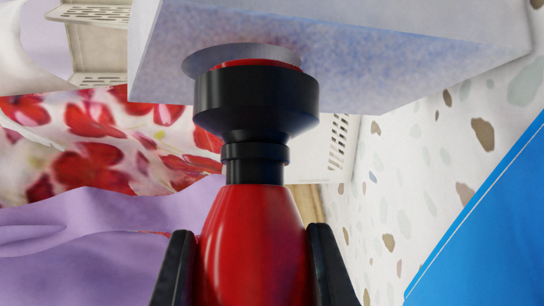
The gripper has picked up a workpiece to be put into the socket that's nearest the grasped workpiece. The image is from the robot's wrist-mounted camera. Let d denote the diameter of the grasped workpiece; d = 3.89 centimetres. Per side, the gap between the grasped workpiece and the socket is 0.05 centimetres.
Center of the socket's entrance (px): (241, 67)
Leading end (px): (257, 76)
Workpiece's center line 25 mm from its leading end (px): (255, 154)
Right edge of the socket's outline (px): (301, 64)
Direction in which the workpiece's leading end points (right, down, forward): [0.02, -0.98, 0.18]
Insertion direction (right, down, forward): [-0.05, -0.98, 0.18]
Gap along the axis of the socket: 6 mm
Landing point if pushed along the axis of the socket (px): (256, 57)
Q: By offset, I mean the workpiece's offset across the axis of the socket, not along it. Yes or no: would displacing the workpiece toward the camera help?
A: No
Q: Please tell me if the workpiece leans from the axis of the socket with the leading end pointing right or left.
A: Right
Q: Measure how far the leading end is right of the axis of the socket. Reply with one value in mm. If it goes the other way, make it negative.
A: 5
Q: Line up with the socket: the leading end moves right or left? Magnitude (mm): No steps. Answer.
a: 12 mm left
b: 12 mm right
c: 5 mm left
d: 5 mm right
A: c
